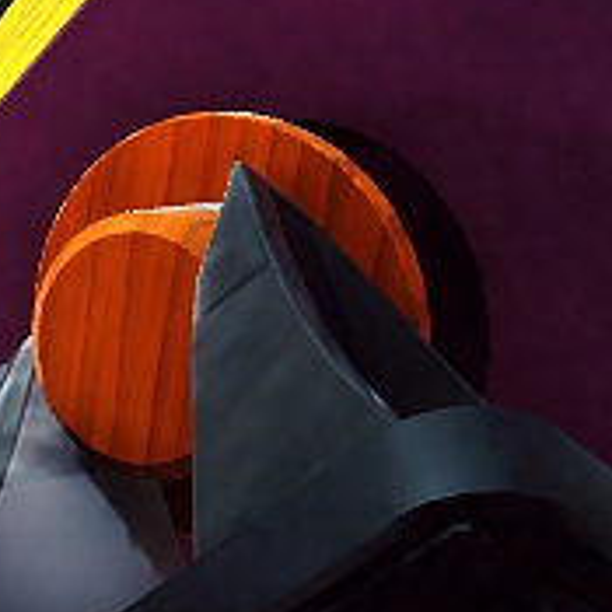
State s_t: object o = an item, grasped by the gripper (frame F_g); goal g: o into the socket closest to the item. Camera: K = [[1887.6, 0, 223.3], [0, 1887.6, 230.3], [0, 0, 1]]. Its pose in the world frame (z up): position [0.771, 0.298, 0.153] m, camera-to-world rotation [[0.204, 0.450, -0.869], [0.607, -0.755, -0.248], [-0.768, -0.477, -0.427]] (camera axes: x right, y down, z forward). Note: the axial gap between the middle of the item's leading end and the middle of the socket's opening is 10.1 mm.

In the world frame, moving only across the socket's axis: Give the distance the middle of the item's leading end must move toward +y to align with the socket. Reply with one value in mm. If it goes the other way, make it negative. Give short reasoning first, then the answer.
Move toward the bottom of the picture ≈ 1.5 mm, along [0.53, -0.55, -0.64]
Move away from the viewer ≈ -0.3 mm, along [-0.50, -0.82, 0.28]
y: 1.5 × -0.55 + -0.3 × -0.82 = -0.6 mm
Final answer: -0.6
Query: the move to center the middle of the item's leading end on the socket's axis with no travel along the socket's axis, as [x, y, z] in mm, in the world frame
[0.9, -0.6, -1.0]
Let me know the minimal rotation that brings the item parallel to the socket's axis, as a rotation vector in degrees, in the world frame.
[2, -1, -3]
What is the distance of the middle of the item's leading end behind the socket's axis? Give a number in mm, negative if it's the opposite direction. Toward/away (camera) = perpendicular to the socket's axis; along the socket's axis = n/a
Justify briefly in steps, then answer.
Leading end at (231, 325), socket at (296, 325)
Gap along the axis ≈ 10.1 mm
Pushed straight in, it lands at (289, 310)
Its miss has a component of 2.6 px away from the viewer
Scale that way ≈ 9.76 px/mm
Offset = 2.6 / 9.76 = 0.3 mm
Final answer: 0.3
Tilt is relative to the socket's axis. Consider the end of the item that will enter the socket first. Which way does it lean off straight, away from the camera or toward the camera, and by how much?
Away from the camera, 4°
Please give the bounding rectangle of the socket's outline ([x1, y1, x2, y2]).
[123, 118, 489, 529]
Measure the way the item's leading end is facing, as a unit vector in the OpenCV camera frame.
[0.46, -0.06, 0.89]
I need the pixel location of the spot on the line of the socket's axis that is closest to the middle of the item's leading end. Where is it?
(238, 342)
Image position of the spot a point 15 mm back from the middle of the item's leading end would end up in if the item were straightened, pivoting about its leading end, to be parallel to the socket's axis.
(133, 352)
